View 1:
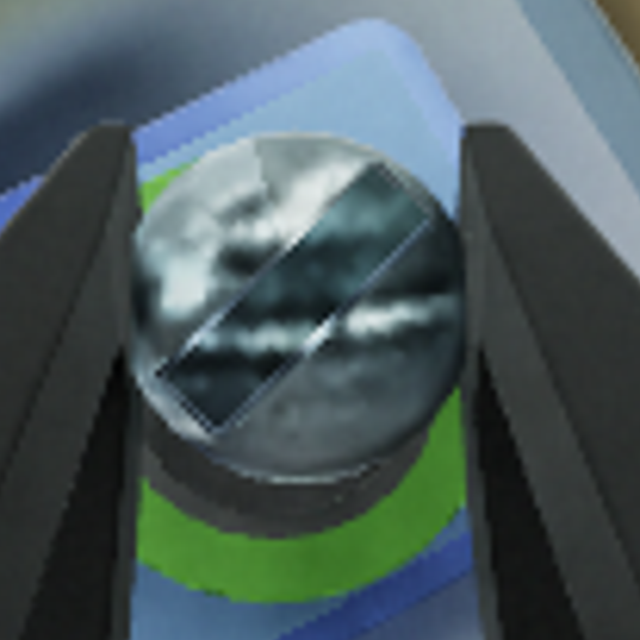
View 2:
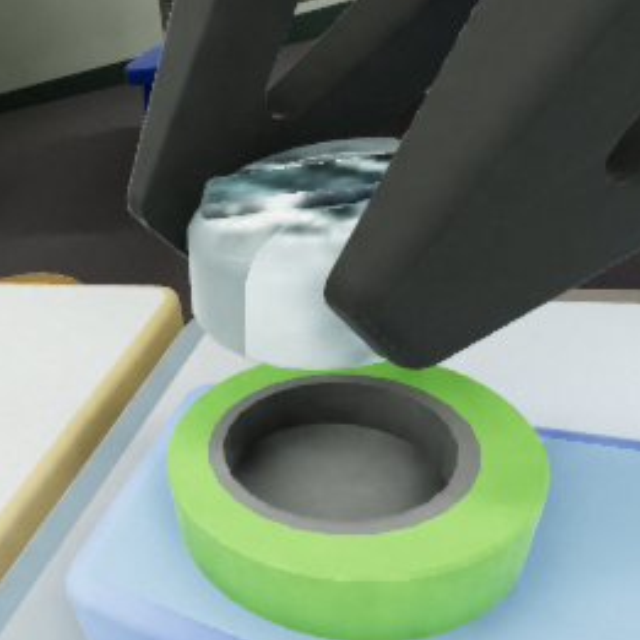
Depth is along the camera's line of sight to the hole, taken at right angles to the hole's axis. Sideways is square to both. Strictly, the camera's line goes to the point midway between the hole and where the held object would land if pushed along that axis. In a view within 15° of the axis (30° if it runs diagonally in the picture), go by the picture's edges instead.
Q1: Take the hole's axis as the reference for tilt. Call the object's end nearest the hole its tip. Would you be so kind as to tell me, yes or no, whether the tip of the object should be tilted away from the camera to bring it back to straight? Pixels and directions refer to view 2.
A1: No

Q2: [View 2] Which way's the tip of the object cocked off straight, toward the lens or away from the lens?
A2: Away

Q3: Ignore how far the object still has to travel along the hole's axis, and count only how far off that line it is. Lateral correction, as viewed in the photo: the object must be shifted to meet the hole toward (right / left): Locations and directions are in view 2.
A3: Right

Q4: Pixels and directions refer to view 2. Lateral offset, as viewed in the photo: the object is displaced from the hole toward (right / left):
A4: Left

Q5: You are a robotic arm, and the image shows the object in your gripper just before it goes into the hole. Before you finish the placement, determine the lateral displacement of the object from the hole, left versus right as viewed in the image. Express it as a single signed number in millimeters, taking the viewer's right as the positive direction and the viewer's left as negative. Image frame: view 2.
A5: -1 mm

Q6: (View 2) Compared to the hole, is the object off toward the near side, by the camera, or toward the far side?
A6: Toward the near side, 1 mm.

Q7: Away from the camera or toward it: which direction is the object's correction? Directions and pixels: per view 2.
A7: Away from the camera.

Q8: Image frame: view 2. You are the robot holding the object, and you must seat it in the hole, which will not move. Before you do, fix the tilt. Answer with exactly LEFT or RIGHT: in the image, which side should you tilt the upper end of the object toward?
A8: LEFT

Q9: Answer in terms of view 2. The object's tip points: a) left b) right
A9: a
